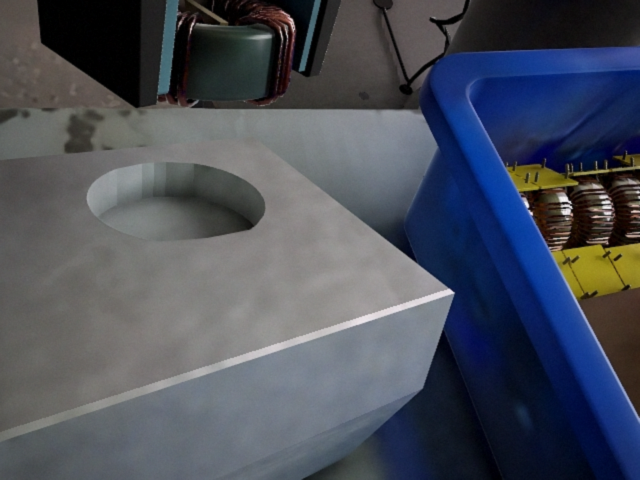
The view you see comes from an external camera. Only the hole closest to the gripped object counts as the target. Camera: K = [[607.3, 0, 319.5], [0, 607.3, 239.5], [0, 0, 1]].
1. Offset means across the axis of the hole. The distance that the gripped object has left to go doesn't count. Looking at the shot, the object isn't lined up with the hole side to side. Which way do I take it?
Left

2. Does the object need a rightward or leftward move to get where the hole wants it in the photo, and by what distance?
Leftward, 3.3 mm

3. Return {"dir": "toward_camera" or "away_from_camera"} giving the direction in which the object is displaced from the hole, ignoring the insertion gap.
{"dir": "toward_camera"}

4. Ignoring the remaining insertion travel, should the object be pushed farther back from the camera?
Yes.

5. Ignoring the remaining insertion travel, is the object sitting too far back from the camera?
No.
